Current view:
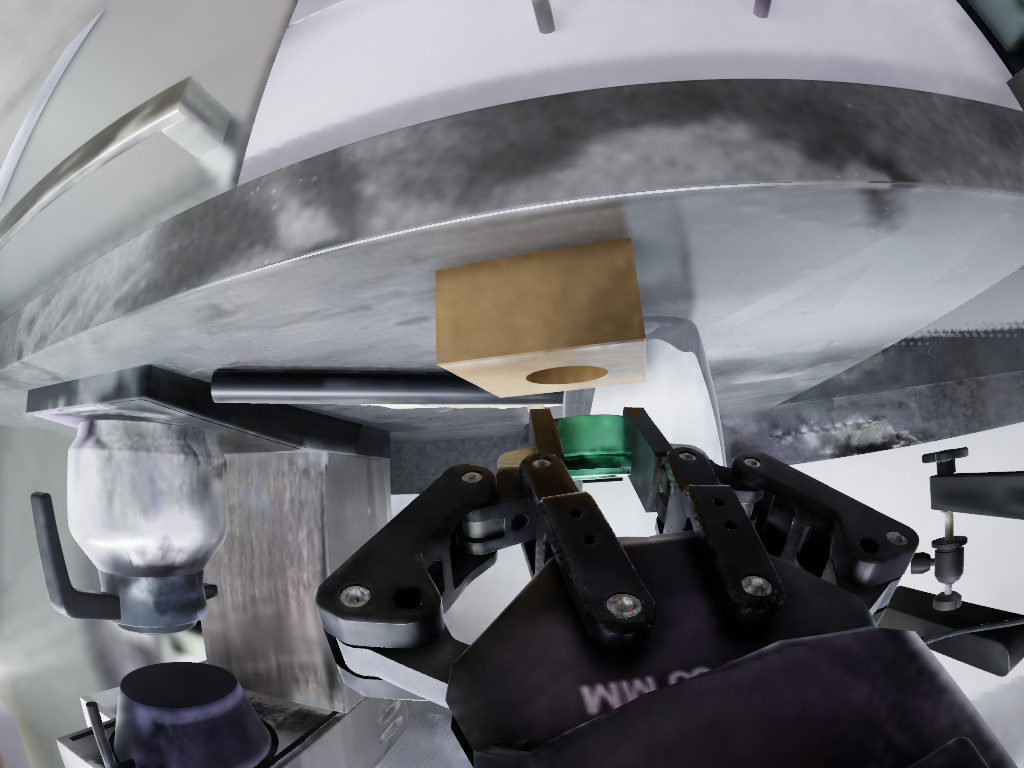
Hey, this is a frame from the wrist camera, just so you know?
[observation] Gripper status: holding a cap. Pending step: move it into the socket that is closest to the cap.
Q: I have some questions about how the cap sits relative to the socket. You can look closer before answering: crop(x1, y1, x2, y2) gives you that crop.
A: crop(470, 330, 660, 520)
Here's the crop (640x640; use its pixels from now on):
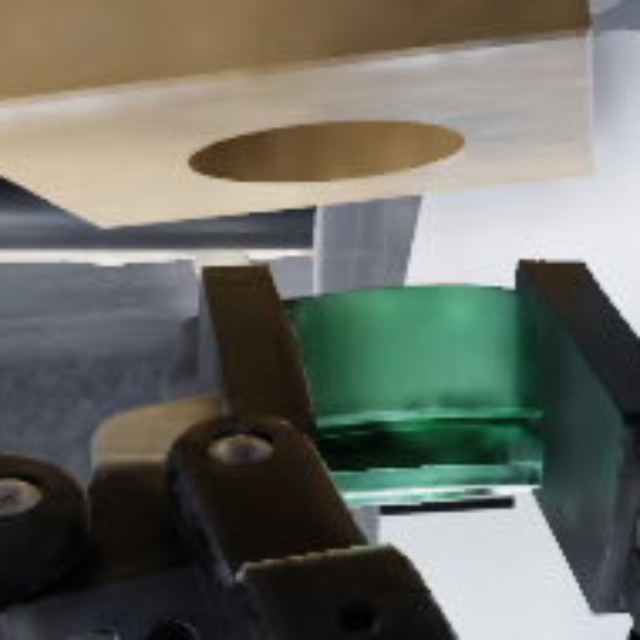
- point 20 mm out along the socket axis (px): [339, 322]

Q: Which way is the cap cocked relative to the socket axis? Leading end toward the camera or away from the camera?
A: away
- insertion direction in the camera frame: [-0.05, -0.98, 0.20]
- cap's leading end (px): [394, 309]

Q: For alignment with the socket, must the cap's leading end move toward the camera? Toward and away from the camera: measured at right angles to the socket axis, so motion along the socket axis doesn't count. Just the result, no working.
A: no

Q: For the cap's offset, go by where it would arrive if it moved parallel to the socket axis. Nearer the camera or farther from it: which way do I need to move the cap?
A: Farther from it.
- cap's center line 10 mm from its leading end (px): [399, 403]
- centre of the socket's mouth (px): [326, 154]
